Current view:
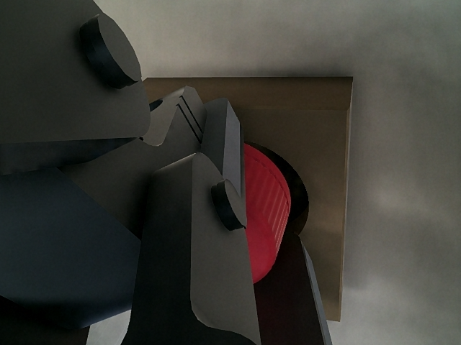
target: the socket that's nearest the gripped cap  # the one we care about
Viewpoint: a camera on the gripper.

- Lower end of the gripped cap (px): (224,193)
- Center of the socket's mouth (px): (238,200)
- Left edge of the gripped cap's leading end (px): (163,166)
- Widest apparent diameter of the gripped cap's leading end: 134 px
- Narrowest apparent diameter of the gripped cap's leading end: 100 px
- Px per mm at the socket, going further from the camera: 3.3
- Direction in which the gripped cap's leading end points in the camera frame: [0.26, -0.57, 0.78]
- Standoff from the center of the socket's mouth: 5 mm
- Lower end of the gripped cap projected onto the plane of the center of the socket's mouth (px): (229,182)

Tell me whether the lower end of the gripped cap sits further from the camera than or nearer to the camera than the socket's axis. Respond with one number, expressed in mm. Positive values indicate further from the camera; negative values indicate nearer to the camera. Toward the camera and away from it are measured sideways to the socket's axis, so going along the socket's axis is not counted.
-4

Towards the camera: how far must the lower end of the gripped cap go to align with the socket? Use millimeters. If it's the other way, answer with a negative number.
-4

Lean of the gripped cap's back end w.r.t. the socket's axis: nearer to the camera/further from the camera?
Further

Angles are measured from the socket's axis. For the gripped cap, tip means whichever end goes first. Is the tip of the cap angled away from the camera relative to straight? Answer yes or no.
no
